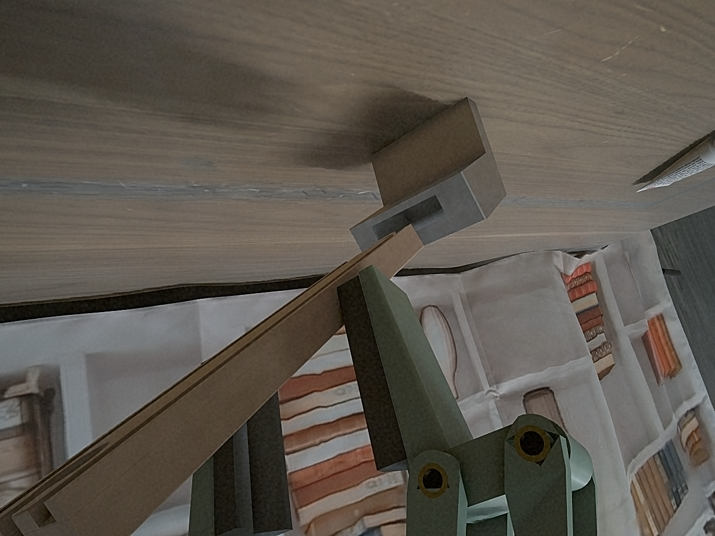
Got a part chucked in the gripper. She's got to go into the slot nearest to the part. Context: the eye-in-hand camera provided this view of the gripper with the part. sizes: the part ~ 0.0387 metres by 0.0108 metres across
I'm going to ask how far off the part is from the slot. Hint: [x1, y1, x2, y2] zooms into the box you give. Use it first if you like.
[70, 116, 490, 536]
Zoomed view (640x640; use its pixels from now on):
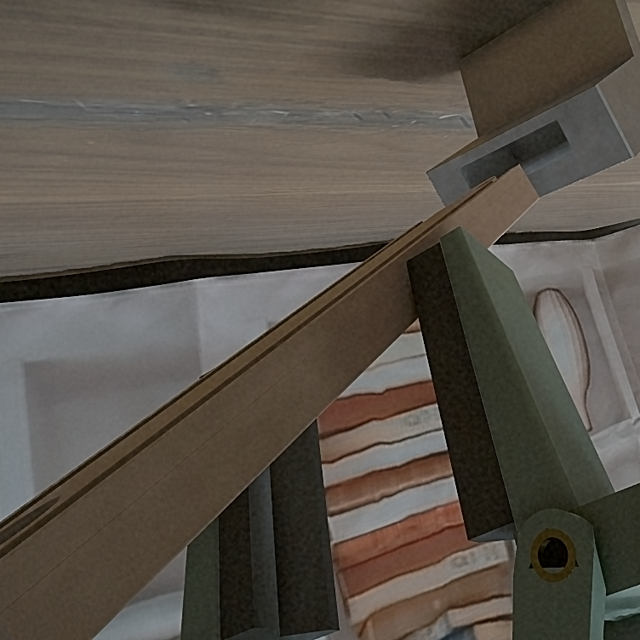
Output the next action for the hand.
Swing the part's rear end 4 degrees left and 5 degrees toward the bottom of the picture, pivoting on its leading end. Twist it 4 degrees clockwise, as seen from its rear end. Shift the part 2.1 mm left and 4.3 mm toward the top of the picture. Then push it straight in.
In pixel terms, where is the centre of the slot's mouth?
(513, 161)
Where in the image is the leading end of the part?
(494, 196)
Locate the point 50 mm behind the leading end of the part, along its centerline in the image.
(424, 253)
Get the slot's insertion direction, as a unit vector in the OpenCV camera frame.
[0.47, -0.38, 0.80]
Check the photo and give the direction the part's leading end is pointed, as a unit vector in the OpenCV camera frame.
[0.41, -0.32, 0.86]
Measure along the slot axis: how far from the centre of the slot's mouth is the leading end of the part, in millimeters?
20.0 mm
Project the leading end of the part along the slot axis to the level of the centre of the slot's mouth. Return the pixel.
(519, 174)
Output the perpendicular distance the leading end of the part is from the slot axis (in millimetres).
4.8 mm
